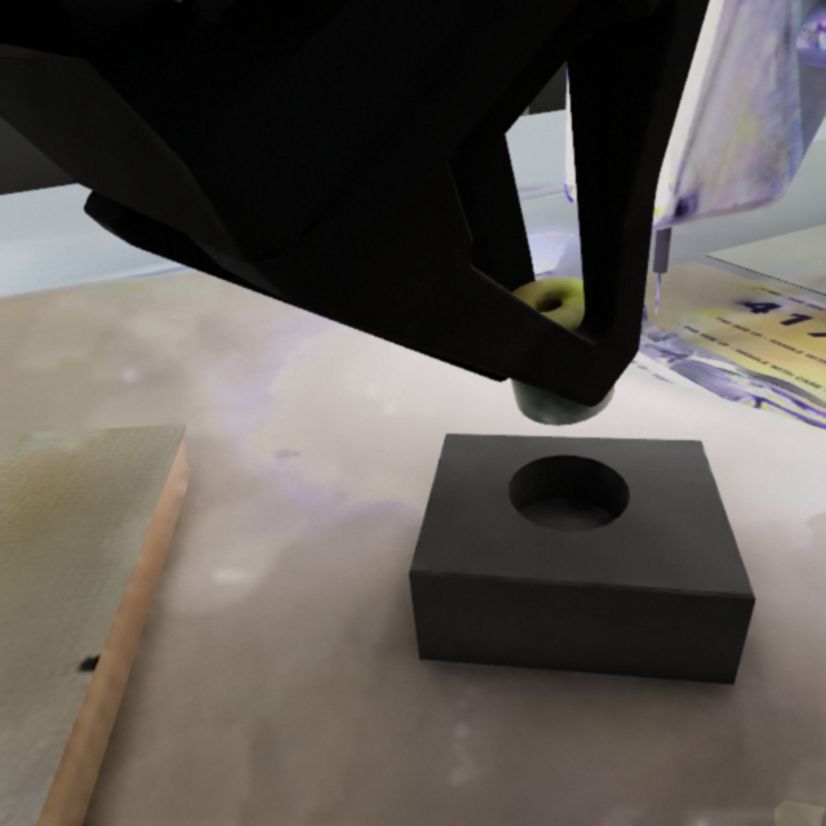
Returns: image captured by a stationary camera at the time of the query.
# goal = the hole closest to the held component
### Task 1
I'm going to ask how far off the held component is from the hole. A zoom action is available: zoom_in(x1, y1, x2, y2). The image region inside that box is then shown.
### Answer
zoom_in(430, 250, 780, 600)
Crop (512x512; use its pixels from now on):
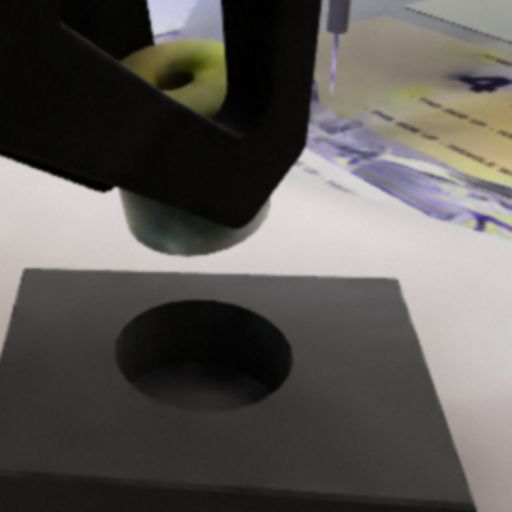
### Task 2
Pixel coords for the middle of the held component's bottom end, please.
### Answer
(196, 207)
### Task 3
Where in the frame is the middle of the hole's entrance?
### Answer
(202, 351)
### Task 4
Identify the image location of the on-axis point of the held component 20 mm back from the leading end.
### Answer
(176, 81)
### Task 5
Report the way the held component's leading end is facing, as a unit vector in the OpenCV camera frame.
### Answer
[0.27, 0.76, 0.59]
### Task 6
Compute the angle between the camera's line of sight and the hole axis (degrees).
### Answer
52 degrees
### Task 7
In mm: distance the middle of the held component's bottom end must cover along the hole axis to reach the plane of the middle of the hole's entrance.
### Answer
23.1 mm
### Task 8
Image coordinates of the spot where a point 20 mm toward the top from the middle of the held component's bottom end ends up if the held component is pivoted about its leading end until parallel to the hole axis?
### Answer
(201, 68)
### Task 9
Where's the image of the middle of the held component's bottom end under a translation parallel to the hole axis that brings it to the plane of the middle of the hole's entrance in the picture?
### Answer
(192, 342)
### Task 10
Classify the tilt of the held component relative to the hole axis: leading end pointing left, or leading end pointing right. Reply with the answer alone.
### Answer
Right
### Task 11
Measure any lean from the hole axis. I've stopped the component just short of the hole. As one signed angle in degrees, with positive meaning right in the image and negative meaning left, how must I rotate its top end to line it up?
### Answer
9°
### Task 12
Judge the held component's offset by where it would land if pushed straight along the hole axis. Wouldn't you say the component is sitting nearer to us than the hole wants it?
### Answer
No
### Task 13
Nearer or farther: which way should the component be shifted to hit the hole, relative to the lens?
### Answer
Nearer
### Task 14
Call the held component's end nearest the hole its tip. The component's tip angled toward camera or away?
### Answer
away
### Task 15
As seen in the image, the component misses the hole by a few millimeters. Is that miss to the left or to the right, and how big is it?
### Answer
To the left, 1.5 mm
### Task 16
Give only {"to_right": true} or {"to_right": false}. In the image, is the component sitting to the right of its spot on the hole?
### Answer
{"to_right": false}
